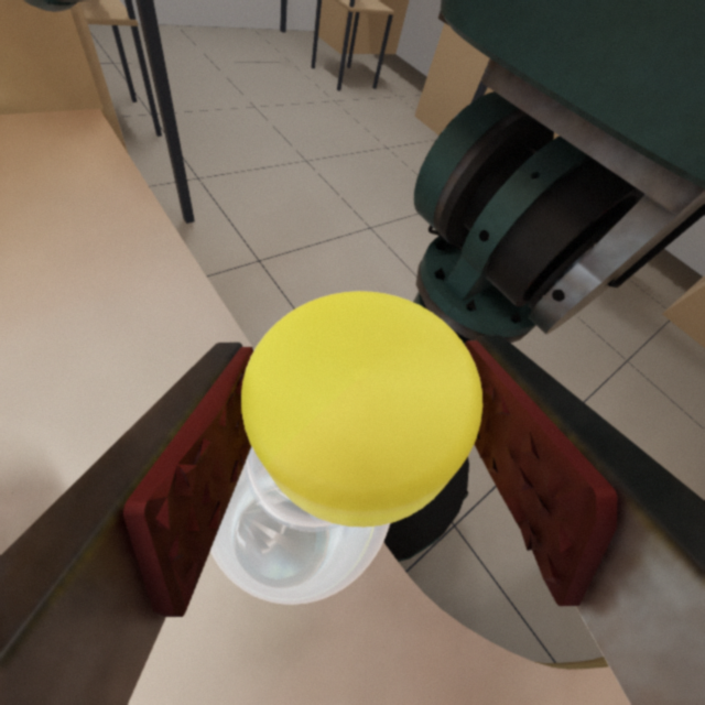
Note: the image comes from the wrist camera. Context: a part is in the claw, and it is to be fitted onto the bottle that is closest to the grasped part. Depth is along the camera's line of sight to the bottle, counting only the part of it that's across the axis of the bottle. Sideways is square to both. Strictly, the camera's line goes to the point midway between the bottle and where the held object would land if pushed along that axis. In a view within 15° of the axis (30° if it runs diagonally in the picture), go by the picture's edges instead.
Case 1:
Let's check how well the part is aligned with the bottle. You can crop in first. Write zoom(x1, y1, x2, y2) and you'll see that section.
zoom(120, 280, 480, 640)
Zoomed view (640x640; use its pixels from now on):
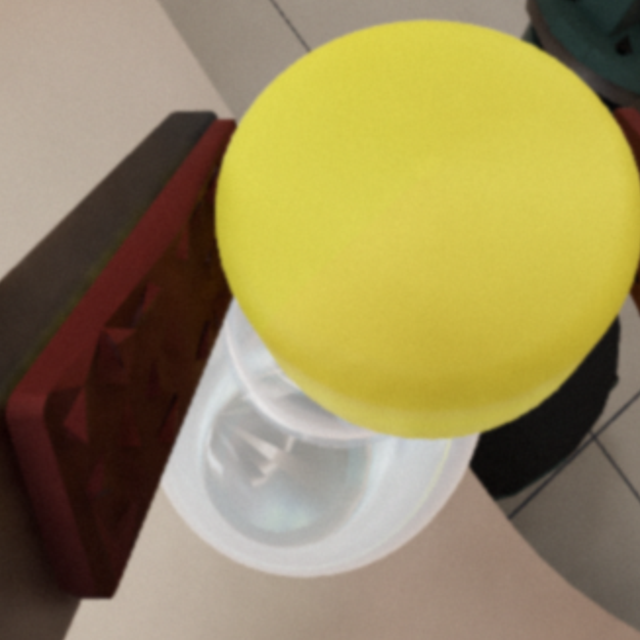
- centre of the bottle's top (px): (362, 274)
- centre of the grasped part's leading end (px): (426, 243)
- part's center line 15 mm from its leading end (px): (428, 181)
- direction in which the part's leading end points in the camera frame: [0.00, 0.54, 0.84]
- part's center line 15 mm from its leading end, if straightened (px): (462, 181)
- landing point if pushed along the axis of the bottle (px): (398, 291)
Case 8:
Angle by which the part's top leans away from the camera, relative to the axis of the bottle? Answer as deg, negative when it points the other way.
-6
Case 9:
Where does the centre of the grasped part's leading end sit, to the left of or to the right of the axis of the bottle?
right
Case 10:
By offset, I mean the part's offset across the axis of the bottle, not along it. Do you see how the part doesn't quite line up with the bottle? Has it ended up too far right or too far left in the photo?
It's ended up too far right.
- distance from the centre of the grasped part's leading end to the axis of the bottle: 5.4 mm
